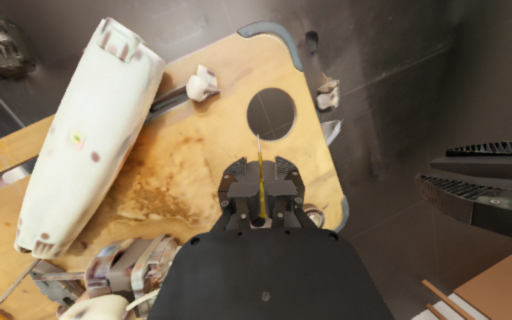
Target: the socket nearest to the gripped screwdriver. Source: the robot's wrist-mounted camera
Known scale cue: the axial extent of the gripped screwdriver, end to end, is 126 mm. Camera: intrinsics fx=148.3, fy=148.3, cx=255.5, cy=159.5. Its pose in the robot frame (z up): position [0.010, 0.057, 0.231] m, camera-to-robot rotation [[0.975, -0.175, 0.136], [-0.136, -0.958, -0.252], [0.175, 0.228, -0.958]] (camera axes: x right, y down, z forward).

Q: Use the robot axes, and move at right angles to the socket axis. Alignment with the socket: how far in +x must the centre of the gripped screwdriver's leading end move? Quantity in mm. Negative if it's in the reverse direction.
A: -11.2
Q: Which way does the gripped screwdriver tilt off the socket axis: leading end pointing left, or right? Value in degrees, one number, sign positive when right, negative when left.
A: -1.2
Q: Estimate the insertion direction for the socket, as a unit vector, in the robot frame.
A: [0.00, -0.96, -0.29]
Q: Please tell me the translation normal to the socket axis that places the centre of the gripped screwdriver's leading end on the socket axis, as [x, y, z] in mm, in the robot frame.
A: [-11.2, -2.5, 8.2]
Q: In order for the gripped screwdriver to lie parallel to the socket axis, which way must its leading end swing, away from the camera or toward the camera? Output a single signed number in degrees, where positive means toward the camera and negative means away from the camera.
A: -7.2
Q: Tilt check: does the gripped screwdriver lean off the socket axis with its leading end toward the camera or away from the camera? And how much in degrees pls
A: Toward, 7.2 deg
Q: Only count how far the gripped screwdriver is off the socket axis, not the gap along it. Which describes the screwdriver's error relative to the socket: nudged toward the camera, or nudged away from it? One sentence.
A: It's nudged away from the camera.
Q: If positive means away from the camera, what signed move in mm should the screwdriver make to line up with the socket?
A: -10.2 mm
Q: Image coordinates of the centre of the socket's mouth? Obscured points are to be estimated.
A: (257,220)
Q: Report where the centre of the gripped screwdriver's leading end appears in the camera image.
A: (263,213)
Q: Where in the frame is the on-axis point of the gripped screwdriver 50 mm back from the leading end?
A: (262,187)
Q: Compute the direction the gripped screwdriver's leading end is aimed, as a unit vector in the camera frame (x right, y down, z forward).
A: [0.07, 0.91, 0.41]
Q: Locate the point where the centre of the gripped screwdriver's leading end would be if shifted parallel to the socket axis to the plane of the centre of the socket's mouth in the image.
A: (263,214)
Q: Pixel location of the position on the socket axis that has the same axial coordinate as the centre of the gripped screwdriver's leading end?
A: (257,220)
